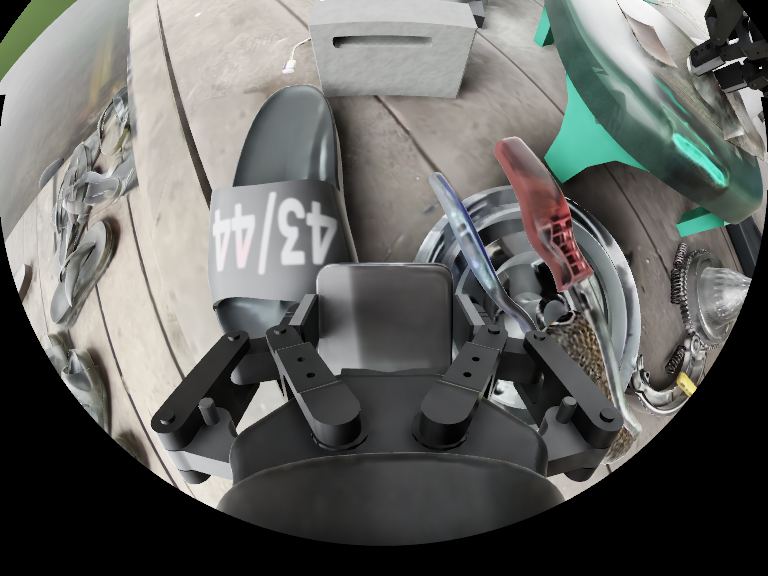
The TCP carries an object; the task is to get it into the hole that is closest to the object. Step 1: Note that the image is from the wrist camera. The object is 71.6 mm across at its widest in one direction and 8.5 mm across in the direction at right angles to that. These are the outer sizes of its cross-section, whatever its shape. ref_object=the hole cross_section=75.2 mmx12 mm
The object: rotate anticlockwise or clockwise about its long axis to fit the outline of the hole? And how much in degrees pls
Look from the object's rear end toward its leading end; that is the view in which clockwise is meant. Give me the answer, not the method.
0 degrees
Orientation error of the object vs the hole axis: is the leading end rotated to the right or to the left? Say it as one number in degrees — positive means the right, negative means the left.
0
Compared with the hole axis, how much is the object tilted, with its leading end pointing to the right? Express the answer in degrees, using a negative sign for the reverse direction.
0
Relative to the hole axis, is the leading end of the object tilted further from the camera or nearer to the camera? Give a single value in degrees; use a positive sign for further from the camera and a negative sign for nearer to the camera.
-9
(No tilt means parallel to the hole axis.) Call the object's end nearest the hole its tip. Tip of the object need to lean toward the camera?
No
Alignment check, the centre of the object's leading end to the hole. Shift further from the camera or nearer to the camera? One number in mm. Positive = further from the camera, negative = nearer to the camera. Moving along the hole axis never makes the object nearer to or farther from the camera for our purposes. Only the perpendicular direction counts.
-7
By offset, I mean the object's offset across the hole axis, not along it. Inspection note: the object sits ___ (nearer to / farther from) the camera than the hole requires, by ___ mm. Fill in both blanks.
Farther from, 7 mm
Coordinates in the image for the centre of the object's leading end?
(384, 262)
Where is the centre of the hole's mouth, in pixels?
(382, 41)
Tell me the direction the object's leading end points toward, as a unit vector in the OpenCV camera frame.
[0.00, -1.00, 0.00]
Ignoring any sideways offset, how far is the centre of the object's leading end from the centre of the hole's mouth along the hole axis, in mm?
172 mm
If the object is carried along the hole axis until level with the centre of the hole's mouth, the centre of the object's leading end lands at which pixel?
(382, 47)
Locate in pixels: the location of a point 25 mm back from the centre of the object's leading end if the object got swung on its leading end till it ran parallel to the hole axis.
(384, 310)
